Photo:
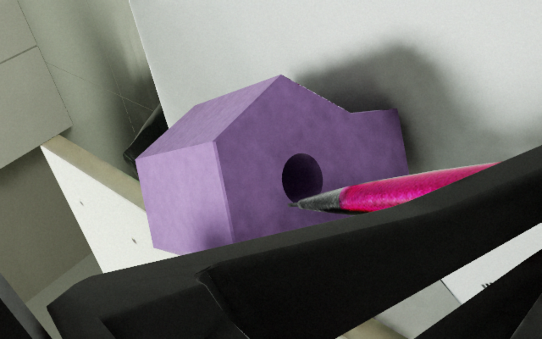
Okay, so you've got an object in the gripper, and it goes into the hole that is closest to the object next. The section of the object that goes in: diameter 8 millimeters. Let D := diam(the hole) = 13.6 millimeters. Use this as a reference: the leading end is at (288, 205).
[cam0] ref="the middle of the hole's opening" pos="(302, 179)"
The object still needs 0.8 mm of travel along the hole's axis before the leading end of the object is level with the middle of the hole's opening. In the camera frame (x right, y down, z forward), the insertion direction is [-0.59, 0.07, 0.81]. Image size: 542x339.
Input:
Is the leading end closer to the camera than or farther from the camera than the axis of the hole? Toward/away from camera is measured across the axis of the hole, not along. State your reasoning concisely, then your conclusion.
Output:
Leading end at (288, 205), hole at (302, 179)
Gap along the axis ≈ 0.8 mm
Pushed straight in, it lands at (286, 205)
Its miss has a component of 17.6 px closer to the camera
Scale that way ≈ 3.08 px/mm
Offset = 17.6 / 3.08 = 5.7 mm
=> closer

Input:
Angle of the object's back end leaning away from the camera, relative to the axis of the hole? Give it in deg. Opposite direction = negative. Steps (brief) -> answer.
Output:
If it were straight, the object would be seen about 38° from end-on
It's seen about 39° from end-on
Its back end leans 39 - 38 = 1° farther from the camera, so its leading end points closer to the camera
=> +1

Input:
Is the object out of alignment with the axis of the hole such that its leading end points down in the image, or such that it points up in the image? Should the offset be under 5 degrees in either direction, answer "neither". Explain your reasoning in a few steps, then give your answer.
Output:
Leading end at (288, 205)
30 mm back along its center line: (381, 198)
If it were straight, that would be at (378, 202)
The difference has a component of 3.7 px up in the image
At about 4.9 px/mm, that's 3.7 / 4.9 = 0.8 mm
Its back end leans asin(0.8 / 30) = 2° that way, so its leading end points down in the image
=> neither

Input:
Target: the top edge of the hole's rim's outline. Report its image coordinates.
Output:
(301, 153)

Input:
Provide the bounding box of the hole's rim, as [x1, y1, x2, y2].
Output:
[281, 153, 322, 205]

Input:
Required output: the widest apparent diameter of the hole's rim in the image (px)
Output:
53 px

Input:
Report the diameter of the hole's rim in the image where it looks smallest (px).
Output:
41 px

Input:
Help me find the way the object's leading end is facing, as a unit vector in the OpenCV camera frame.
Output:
[-0.60, 0.10, 0.79]

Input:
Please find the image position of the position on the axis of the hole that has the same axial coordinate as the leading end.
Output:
(304, 179)
